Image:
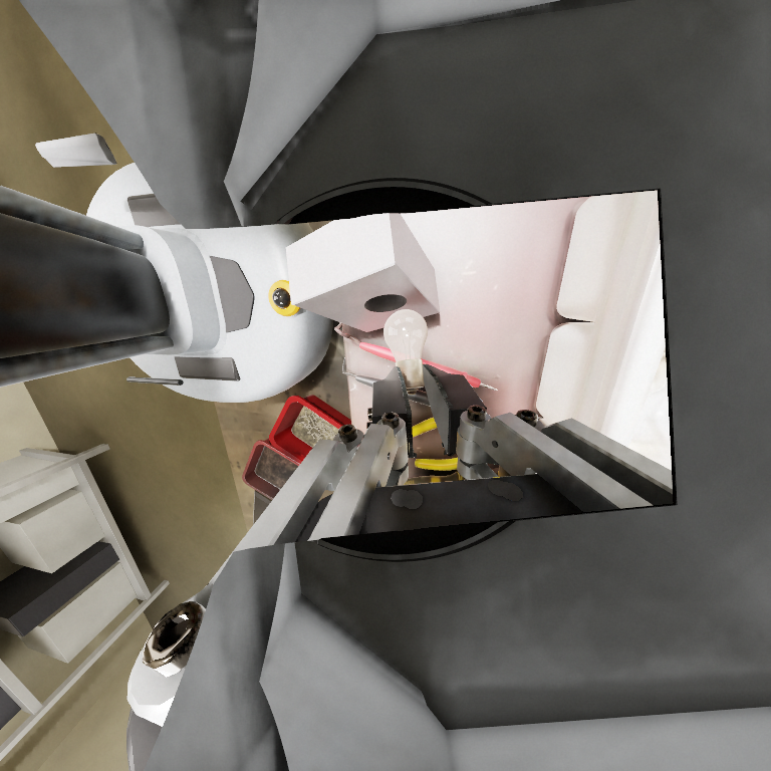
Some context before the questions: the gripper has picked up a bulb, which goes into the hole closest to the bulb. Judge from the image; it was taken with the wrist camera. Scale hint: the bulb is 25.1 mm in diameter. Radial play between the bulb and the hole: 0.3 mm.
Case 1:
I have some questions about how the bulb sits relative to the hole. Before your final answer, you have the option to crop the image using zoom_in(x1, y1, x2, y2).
zoom_in(320, 240, 520, 440)
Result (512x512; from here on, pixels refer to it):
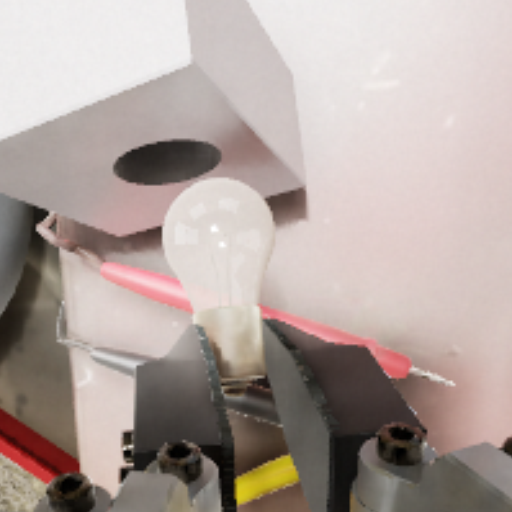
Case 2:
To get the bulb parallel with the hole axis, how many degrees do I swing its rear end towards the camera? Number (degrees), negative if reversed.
0
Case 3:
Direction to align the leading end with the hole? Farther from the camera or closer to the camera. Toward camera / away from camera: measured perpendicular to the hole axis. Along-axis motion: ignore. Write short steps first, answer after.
Leading end at [212, 181], hole at [167, 164]
Gap along the axis ≈ 7.6 mm
Pushed straight in, it lands at [208, 149]
Its miss has a component of 8.9 px closer to the camera
Scale that way ≈ 1.75 px/mm
Offset = 8.9 / 1.75 = 5.1 mm
Answer: farther
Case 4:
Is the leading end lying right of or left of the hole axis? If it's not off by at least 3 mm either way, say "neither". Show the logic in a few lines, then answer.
Leading end at [212, 181], hole at [167, 164]
Gap along the axis ≈ 7.6 mm
Pushed straight in, it lands at [208, 149]
Its miss has a component of 42.7 px right
Scale that way ≈ 4.35 px/mm
Offset = 42.7 / 4.35 = 9.8 mm
Answer: right
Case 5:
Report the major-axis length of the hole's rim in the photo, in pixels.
110
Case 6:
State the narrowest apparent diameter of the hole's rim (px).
44
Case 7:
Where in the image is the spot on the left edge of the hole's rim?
[113, 172]
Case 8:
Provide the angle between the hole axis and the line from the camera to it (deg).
68
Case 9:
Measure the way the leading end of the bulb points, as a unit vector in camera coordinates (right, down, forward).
[-0.10, -0.99, 0.04]
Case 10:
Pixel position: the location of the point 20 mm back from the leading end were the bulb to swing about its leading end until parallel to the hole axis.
[223, 269]
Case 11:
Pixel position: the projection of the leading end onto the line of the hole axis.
[171, 195]
